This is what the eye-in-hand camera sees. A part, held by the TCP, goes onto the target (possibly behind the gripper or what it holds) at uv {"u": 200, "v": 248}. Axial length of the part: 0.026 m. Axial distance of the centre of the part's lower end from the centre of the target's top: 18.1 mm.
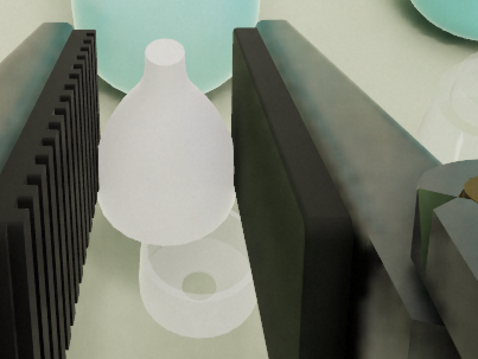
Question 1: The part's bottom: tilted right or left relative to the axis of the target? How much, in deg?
left, 0.1°
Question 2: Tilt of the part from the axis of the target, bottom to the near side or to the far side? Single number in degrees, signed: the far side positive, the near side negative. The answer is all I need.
0.8
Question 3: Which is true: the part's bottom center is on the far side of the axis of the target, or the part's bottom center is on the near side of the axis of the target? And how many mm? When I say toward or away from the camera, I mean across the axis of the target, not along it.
near side, 2.5 mm
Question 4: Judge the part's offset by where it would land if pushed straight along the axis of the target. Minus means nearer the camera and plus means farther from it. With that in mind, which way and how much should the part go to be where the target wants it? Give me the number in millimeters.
+2.5 mm
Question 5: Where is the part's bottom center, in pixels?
[166, 188]
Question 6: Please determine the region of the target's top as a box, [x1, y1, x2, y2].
[140, 201, 261, 300]
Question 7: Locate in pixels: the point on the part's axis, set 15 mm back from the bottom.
[165, 116]
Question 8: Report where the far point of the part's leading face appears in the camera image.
[168, 136]
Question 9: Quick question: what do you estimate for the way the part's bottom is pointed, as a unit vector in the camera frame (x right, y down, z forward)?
[0.00, 0.62, 0.78]
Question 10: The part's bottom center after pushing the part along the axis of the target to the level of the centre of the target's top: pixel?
[166, 260]
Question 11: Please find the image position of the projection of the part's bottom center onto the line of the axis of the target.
[204, 176]
